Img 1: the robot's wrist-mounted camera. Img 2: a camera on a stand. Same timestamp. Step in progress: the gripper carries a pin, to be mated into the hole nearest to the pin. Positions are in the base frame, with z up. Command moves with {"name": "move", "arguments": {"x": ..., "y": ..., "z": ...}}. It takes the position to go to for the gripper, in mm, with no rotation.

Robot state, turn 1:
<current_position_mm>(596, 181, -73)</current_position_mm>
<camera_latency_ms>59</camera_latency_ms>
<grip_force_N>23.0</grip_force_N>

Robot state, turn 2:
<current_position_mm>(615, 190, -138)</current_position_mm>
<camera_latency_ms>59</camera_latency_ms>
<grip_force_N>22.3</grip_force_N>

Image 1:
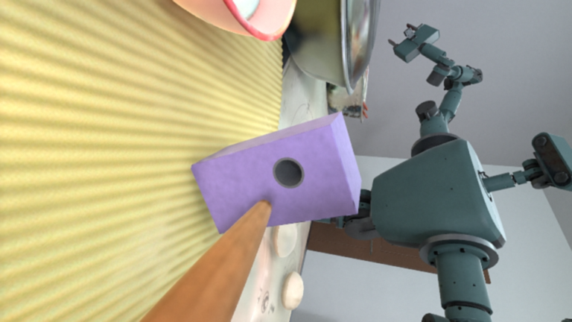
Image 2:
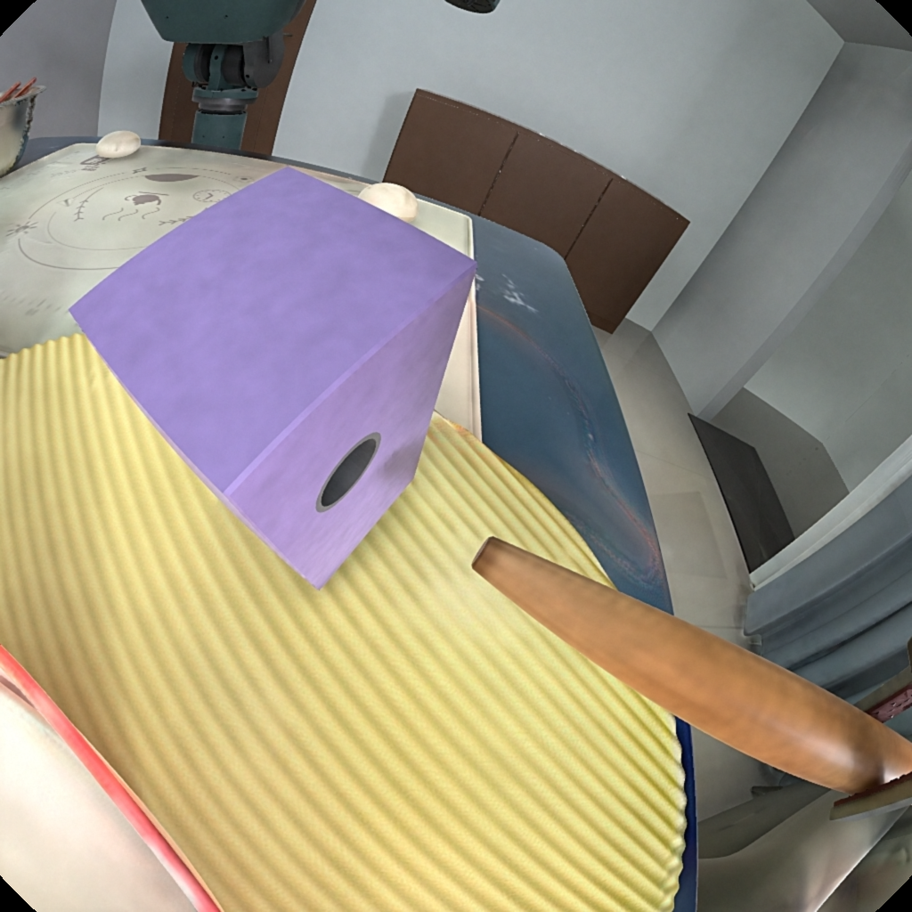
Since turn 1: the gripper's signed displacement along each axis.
(19, 9, -65)
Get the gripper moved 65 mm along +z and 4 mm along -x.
{"name": "move", "arguments": {"x": 611, "y": 190, "z": -73}}
